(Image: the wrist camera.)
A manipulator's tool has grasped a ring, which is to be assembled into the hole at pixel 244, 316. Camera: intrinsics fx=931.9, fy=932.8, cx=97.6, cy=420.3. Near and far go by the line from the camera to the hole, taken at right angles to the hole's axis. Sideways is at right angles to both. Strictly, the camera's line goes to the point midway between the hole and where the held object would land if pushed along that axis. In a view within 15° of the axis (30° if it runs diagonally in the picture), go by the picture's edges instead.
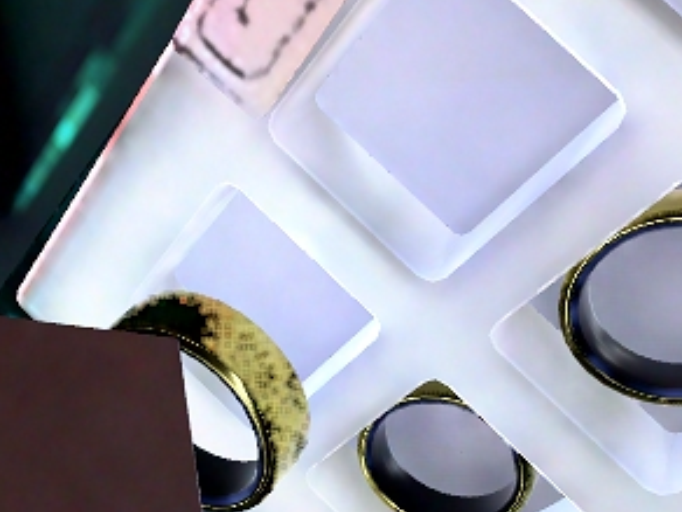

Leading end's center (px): (212, 385)
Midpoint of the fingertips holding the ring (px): (11, 383)
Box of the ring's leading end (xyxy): [123, 287, 313, 474]
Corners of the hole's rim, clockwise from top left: (225, 177), (384, 327), (259, 437), (125, 307)
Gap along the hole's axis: 28.6 mm
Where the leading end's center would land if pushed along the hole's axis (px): (317, 276)

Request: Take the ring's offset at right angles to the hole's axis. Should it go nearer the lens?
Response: No

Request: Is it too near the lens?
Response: Yes

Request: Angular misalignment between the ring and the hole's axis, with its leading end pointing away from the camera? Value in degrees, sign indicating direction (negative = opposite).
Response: -8.9

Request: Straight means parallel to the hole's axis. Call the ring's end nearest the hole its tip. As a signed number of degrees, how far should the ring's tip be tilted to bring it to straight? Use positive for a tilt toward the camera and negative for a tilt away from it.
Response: -8.9°
